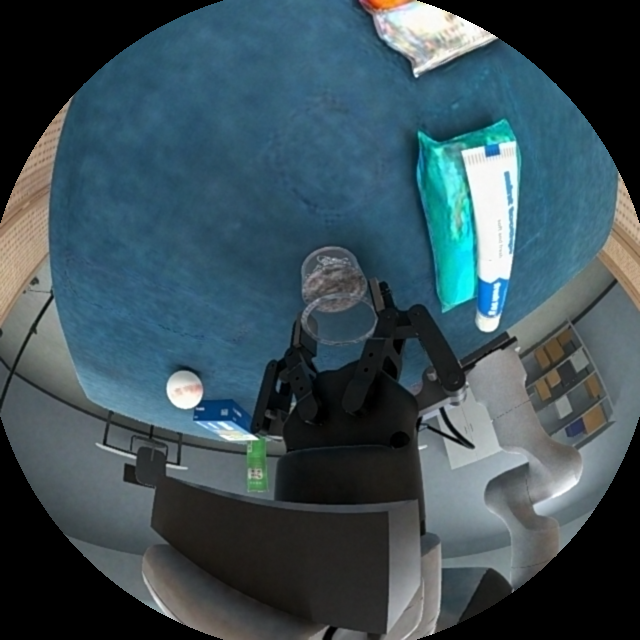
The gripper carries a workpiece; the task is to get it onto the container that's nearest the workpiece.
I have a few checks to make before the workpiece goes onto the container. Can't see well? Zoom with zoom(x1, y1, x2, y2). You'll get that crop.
zoom(240, 210, 400, 370)
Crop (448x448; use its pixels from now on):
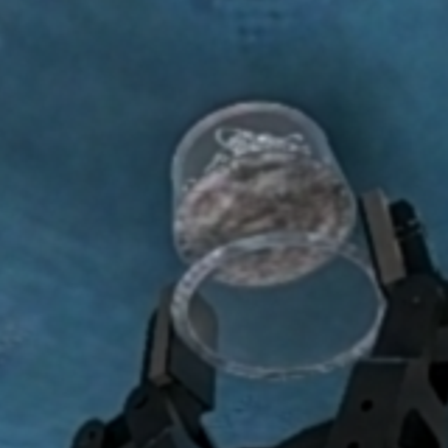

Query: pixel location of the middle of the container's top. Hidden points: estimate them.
(265, 225)

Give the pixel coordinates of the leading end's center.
(282, 299)

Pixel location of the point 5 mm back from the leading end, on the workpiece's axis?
(284, 313)

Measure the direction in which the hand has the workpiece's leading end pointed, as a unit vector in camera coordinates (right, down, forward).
[0.00, -0.76, 0.65]

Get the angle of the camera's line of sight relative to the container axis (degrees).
43.4 degrees

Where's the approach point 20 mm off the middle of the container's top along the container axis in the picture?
(275, 270)

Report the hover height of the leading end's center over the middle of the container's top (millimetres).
33.7 mm

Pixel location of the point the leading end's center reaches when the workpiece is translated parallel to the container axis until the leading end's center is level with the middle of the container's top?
(264, 218)

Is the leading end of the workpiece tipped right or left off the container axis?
Right

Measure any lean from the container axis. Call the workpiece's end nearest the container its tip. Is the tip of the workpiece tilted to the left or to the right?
The tip is tilted to the right.

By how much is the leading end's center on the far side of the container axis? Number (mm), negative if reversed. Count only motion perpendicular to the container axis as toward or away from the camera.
-3.0

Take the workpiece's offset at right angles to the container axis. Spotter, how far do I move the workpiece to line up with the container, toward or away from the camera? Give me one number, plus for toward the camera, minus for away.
-3.0 mm

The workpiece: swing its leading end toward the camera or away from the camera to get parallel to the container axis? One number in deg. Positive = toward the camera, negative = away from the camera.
1.6

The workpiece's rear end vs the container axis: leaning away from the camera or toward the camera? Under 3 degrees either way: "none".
none

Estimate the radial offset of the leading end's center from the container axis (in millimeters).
3.0 mm
